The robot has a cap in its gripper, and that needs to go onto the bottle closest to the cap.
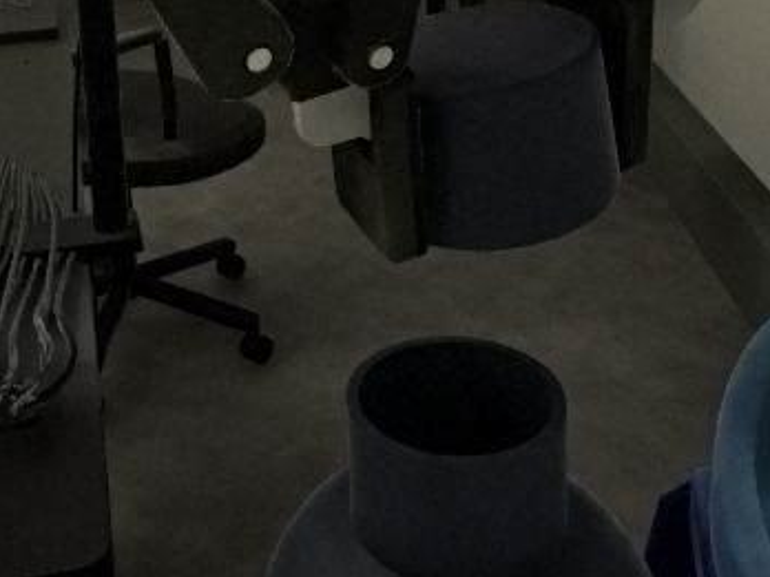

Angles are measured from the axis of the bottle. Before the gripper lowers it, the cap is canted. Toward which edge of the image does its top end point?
Left
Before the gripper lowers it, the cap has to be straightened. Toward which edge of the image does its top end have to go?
Right
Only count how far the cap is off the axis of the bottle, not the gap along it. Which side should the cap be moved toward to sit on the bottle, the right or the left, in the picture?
left
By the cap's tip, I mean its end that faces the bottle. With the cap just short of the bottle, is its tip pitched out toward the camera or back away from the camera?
Back away from the camera
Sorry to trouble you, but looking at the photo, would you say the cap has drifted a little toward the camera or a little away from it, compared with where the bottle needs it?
away
